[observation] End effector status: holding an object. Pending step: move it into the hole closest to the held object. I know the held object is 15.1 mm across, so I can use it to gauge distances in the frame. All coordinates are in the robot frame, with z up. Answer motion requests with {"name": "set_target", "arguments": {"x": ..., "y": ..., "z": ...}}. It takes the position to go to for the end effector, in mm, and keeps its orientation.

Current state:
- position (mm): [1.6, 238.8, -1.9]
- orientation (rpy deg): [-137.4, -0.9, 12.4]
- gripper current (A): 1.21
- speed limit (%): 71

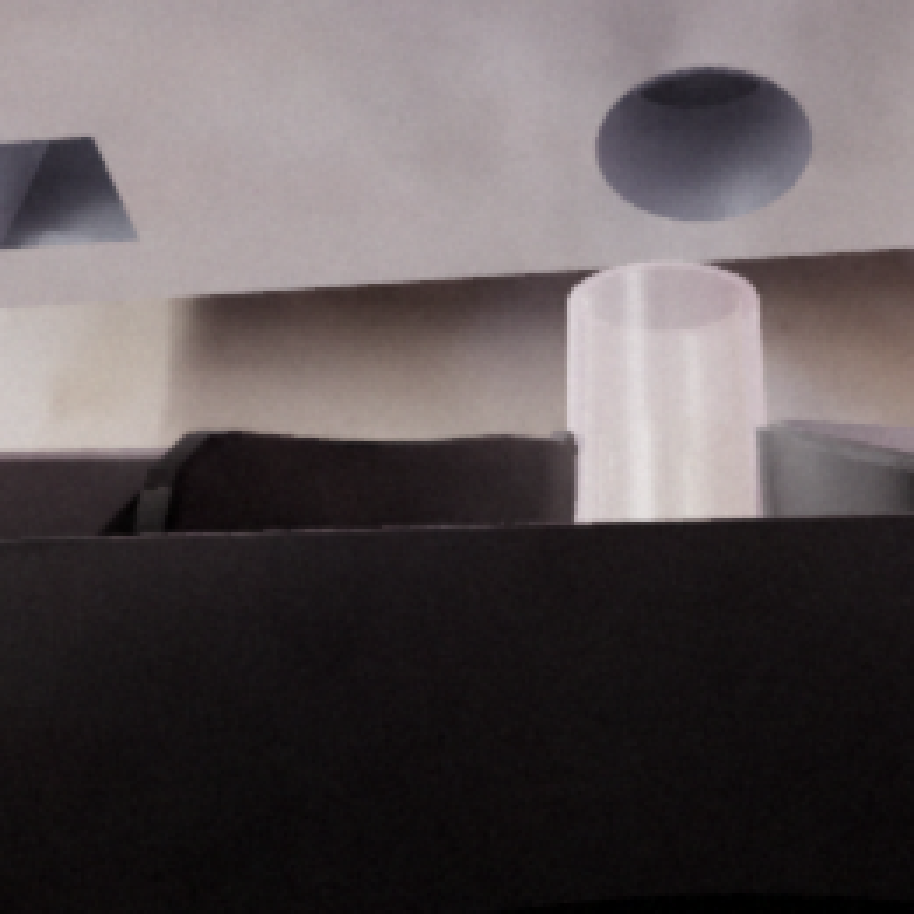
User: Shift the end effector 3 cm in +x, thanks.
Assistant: {"name": "set_target", "arguments": {"x": 31.6, "y": 238.8, "z": -1.9}}
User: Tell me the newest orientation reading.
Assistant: [-137.4, -0.9, 12.4]
